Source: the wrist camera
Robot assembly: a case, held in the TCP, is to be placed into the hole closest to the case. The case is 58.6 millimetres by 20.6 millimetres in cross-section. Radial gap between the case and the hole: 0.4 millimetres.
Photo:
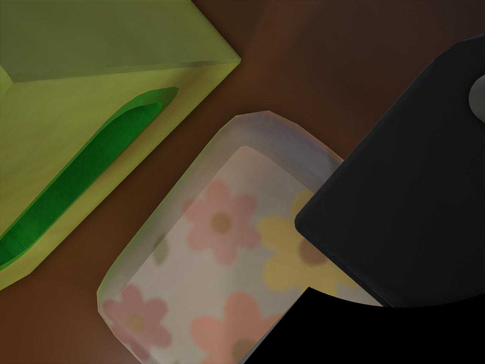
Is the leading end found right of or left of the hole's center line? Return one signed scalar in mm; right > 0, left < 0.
16.5
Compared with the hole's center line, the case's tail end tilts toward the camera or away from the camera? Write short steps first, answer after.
If it were straight, the case would be seen about 84° from end-on
It's seen about 79° from end-on
Its tail end leans 84 - 79 = 5° toward the camera, so its leading end points away from the camera
Answer: toward
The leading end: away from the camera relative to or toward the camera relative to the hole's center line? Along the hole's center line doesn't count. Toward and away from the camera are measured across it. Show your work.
Leading end at (167, 199), hole at (61, 195)
Gap along the axis ≈ 15.9 mm
Pushed straight in, it lands at (119, 142)
Its miss has a component of 6.7 px toward the camera
Scale that way ≈ 1.06 px/mm
Offset = 6.7 / 1.06 = 6.3 mm
Answer: toward
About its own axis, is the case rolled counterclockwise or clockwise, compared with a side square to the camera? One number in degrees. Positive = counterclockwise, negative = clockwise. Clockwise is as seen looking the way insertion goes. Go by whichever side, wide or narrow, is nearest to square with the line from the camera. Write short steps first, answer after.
Across its leading end, its midline runs from (105, 279) to (237, 109)
Square to the camera, that would run from (88, 286) to (243, 115)
So it's rolled about 22° counterclockwise
Answer: 22
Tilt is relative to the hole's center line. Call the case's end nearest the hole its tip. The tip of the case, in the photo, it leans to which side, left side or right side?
left
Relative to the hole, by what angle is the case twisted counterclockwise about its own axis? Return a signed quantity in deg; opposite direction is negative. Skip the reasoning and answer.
-6
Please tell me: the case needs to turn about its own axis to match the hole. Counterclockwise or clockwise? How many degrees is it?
counterclockwise, 6 degrees
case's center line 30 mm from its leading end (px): (276, 295)
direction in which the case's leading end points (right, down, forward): [-0.75, -0.65, 0.11]
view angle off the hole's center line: 77 degrees
